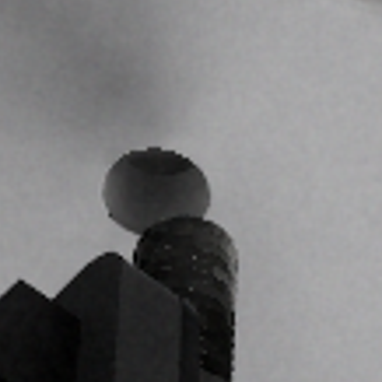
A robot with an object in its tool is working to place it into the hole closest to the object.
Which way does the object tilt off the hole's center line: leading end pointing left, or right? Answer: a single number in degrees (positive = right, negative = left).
0
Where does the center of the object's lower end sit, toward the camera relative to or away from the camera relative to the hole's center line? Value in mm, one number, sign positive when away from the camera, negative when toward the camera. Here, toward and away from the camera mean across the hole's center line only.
-2
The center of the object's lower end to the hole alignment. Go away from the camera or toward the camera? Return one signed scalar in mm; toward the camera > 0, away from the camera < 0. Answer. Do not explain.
-2
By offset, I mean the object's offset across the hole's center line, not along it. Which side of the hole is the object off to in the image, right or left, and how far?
Right, 3 mm
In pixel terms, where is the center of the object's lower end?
(185, 256)
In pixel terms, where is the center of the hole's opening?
(155, 194)
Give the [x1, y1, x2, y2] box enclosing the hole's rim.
[103, 150, 208, 238]
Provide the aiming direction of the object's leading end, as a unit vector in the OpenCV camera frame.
[0.08, -0.44, 0.90]
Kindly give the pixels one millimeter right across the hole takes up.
11.9
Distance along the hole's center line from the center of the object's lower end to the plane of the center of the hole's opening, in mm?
10 mm
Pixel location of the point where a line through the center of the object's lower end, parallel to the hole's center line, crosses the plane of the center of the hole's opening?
(190, 182)
